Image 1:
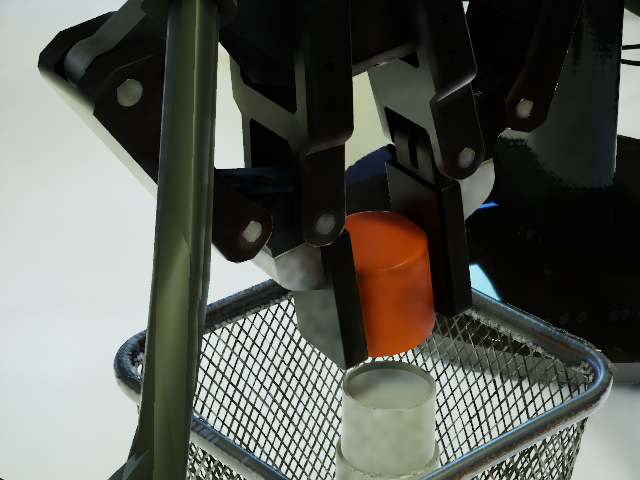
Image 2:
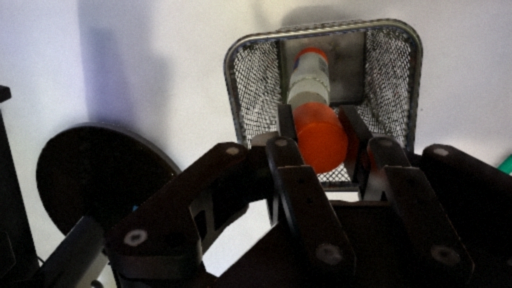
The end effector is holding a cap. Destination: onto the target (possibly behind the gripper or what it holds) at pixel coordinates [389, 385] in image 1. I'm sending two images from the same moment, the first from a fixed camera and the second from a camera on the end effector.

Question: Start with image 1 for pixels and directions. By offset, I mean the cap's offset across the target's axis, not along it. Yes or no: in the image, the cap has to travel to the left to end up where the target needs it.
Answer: No
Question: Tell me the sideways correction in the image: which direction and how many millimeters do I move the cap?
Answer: Right, 3 mm
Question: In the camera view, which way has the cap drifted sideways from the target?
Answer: To the left
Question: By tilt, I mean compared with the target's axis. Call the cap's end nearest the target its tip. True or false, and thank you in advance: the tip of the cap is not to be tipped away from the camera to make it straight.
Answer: True
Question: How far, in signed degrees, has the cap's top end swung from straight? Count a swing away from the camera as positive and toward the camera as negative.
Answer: -7.1°
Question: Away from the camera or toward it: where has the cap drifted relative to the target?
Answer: Toward it
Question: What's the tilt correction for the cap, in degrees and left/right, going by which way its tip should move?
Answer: 5.9° left
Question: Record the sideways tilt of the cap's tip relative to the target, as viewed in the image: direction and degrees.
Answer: Right, 5.9°
